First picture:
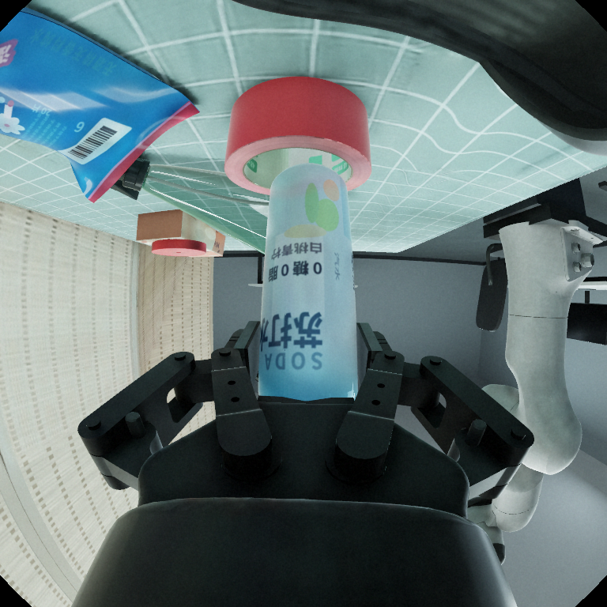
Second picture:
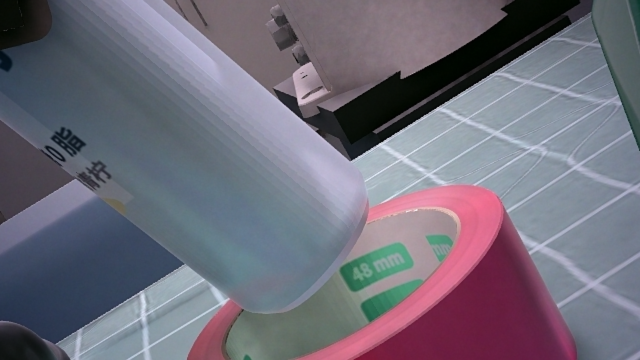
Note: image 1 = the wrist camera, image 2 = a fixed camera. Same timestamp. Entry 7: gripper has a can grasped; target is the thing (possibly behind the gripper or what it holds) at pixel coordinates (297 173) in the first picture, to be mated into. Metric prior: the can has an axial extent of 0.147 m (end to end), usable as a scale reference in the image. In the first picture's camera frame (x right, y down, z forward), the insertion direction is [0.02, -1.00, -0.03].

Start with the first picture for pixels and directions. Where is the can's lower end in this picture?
[308, 184]
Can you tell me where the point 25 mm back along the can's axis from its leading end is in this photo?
[308, 212]
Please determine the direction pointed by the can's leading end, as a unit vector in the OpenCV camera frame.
[0.01, -0.96, 0.29]
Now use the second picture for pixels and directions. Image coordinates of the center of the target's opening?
[338, 282]
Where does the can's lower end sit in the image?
[319, 253]
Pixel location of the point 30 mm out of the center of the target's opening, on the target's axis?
[285, 193]
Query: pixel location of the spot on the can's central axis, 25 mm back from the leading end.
[253, 199]
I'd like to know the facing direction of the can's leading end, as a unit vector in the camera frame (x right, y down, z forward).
[0.74, 0.62, 0.27]
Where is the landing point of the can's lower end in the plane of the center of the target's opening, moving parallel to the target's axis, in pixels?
[332, 275]
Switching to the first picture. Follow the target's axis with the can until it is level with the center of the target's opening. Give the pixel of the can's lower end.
[308, 174]
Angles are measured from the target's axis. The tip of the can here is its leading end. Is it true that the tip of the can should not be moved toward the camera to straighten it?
No
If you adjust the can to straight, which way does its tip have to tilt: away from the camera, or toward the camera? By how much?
Toward the camera, 19 degrees
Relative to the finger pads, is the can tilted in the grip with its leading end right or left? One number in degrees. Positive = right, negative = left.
-1
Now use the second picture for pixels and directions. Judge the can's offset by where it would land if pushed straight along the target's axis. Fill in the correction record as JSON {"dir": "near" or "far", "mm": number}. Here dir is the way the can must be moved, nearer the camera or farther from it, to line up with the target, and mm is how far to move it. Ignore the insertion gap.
{"dir": "near", "mm": 7.7}
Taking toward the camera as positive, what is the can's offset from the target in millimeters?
-7.7 mm
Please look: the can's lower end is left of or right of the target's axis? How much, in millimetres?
0.6 mm left
